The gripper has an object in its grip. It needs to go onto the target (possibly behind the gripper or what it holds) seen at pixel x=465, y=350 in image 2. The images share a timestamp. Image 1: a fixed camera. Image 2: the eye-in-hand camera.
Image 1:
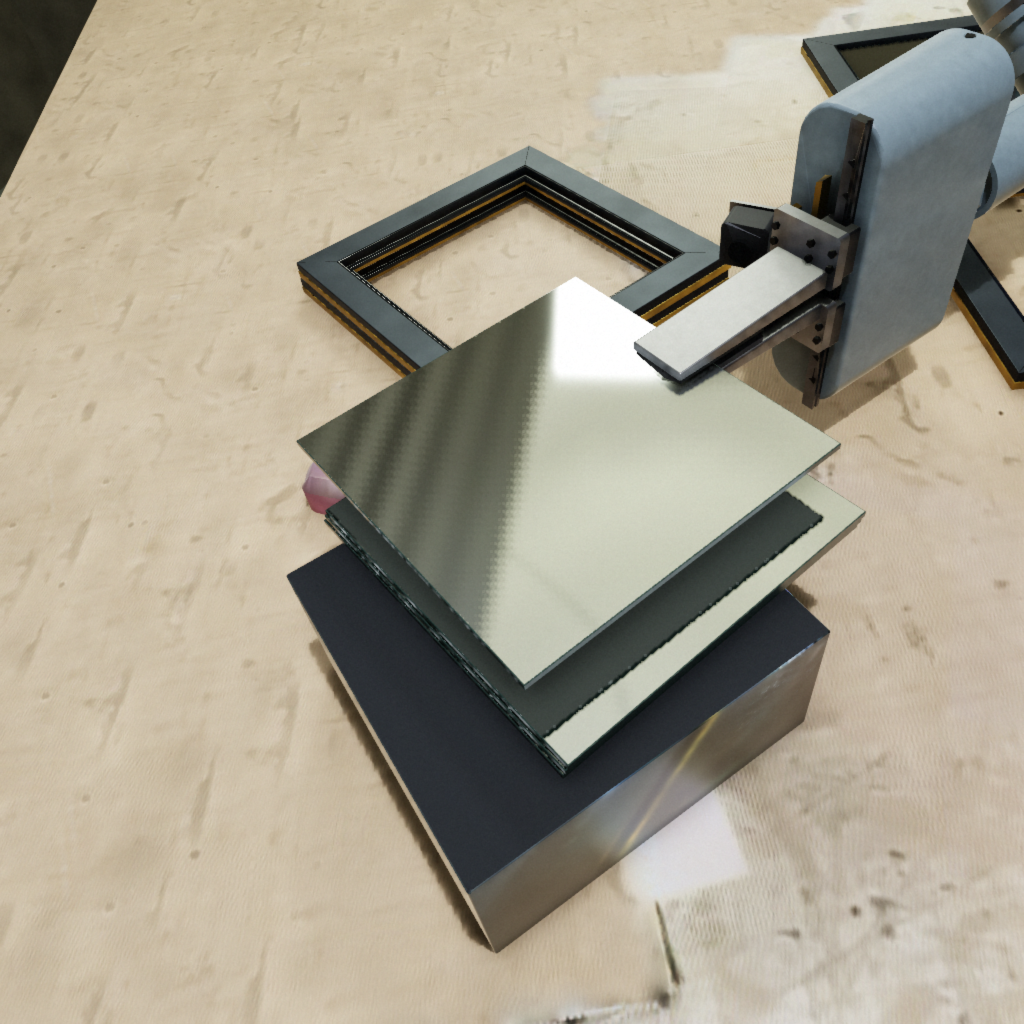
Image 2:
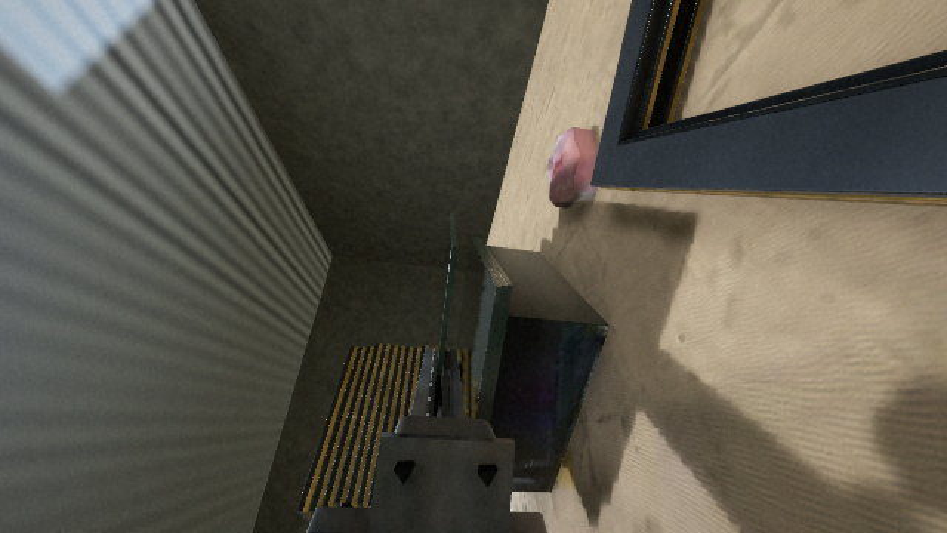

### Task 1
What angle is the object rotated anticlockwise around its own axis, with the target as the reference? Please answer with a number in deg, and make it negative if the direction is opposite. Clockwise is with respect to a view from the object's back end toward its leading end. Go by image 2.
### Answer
-1

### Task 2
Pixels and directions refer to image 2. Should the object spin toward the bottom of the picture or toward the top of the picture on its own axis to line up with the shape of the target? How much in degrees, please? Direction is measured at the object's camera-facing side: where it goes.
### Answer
1 degree up

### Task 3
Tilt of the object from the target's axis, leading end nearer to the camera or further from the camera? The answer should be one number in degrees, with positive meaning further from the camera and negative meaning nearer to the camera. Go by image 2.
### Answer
0

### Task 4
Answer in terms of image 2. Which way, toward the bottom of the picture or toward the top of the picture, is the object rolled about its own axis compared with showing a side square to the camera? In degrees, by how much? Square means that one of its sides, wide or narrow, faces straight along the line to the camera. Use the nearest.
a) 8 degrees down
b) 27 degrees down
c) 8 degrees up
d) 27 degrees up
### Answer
b

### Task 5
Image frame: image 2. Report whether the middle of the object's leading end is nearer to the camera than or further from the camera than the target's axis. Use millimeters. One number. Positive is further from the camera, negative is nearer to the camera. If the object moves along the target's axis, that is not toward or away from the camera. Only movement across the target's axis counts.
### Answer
-12.9

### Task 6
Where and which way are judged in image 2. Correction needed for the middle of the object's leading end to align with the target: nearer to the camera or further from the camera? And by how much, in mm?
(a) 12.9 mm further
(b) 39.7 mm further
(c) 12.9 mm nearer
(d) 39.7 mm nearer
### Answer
a
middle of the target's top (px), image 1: (583, 510)
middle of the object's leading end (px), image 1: (555, 446)
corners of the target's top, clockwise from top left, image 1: (323, 509), (594, 336), (867, 511), (567, 767)
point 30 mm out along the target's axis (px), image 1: (579, 461)
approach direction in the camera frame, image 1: [0.11, 0.64, 0.76]
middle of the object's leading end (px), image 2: (442, 327)
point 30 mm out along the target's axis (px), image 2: (427, 348)
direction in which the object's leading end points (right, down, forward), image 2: [0.99, 0.11, 0.11]
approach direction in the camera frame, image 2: [0.99, 0.11, 0.11]
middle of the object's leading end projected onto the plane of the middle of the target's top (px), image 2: (469, 329)
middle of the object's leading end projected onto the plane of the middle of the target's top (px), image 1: (558, 479)
